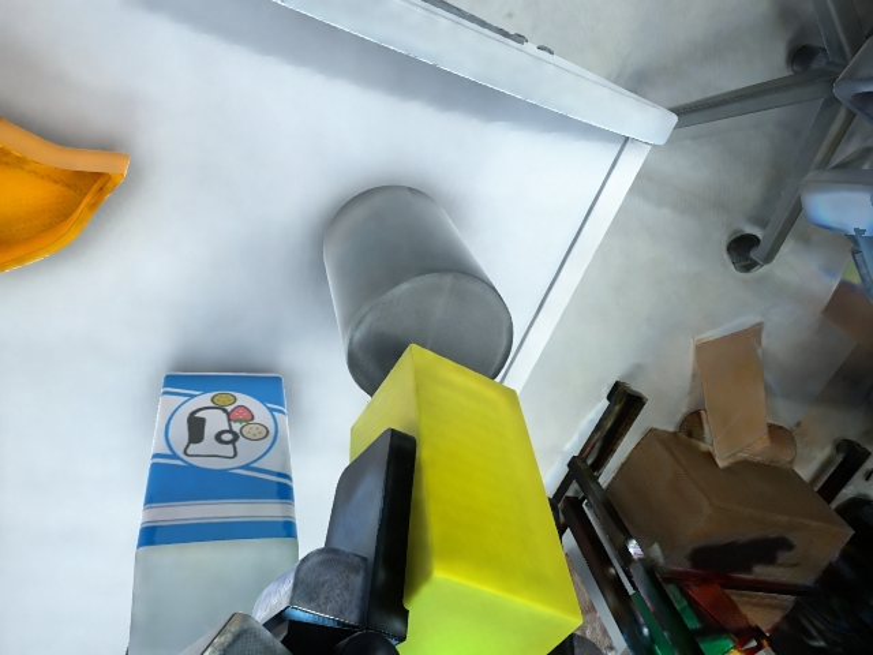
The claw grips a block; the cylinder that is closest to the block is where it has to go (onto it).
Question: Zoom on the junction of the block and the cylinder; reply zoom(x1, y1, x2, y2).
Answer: zoom(170, 115, 710, 655)
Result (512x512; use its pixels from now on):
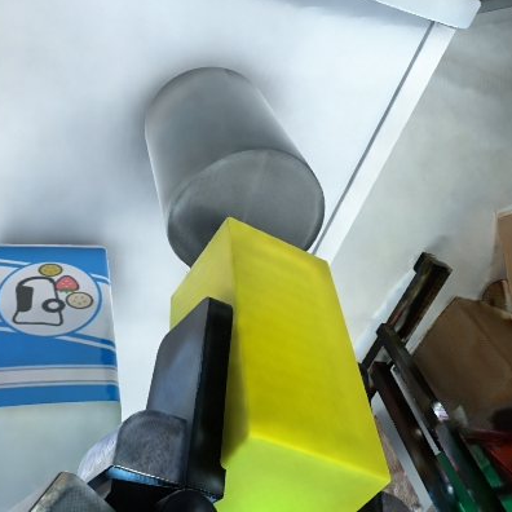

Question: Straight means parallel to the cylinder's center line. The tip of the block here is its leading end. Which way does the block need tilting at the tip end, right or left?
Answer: Left

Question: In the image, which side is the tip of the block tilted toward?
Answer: Right
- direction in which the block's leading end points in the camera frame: [-0.09, -0.55, 0.83]
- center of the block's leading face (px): [248, 279]

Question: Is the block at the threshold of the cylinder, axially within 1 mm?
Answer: no
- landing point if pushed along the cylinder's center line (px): [234, 242]
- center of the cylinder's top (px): [248, 221]
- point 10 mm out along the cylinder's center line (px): [257, 242]
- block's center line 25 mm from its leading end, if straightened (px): [274, 348]

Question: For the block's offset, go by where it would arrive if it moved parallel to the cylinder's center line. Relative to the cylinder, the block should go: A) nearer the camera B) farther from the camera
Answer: A

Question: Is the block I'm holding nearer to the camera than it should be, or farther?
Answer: It's farther than it should be.

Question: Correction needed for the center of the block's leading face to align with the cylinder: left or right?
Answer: right

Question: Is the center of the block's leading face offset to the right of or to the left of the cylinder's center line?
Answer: left
